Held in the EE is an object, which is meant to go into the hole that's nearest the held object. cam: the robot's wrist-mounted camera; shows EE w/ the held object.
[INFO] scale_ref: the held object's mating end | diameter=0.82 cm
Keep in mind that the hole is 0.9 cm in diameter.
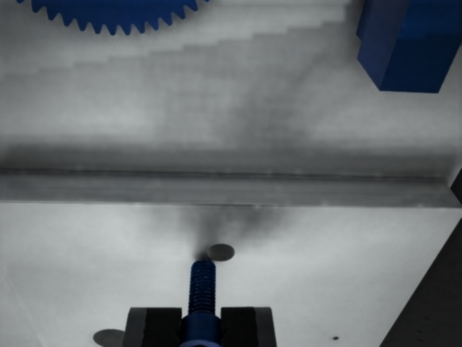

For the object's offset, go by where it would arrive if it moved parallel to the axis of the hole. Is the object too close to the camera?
No.
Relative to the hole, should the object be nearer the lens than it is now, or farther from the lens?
Nearer
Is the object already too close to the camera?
No
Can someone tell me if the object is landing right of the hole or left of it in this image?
It's landing left of it.
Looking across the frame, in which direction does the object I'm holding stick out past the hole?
To the left.
